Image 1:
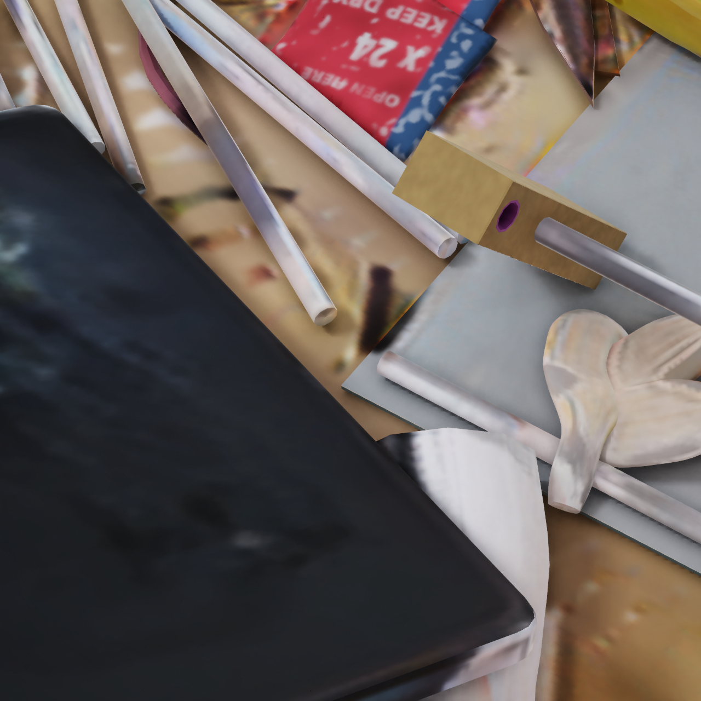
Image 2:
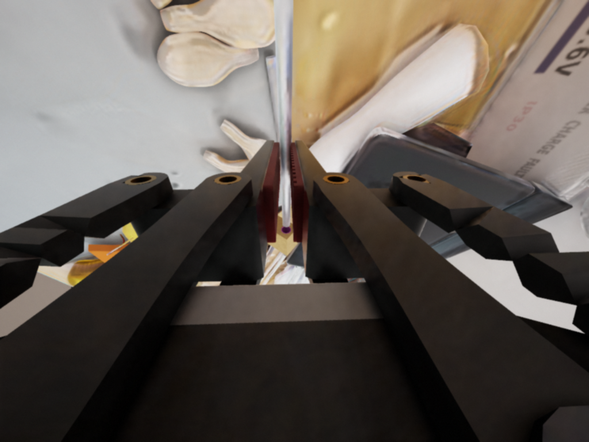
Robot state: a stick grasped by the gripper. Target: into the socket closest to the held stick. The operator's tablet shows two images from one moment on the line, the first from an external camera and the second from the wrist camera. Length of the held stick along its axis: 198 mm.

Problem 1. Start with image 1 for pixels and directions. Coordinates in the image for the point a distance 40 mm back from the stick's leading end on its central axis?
[671, 295]
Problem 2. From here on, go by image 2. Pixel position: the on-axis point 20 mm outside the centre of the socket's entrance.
[285, 215]
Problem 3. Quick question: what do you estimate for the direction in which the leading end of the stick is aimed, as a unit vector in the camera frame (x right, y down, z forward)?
[-0.03, 0.60, 0.80]
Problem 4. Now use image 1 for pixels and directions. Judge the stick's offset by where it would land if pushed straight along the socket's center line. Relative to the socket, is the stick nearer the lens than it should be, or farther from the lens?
Nearer
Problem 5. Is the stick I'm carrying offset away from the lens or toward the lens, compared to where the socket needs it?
It's offset toward the lens.
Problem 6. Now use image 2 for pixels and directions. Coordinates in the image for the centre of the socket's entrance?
[286, 229]
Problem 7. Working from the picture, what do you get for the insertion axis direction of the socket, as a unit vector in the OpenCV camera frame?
[-0.02, 0.65, 0.76]
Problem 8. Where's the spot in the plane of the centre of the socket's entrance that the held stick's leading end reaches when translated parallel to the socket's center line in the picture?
[286, 231]
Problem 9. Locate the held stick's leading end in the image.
[286, 224]
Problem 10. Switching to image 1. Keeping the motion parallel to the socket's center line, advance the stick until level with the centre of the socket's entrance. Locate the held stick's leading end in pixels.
[508, 209]
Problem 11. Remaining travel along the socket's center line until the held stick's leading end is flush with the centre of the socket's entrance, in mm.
11.0 mm
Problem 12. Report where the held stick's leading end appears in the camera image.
[542, 229]
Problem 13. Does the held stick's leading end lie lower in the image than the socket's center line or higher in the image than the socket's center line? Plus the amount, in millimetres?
Higher, 1.6 mm
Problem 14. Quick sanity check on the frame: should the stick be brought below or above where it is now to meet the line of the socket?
Below
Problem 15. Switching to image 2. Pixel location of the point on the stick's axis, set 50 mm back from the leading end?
[285, 182]
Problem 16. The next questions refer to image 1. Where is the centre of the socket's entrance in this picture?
[508, 216]
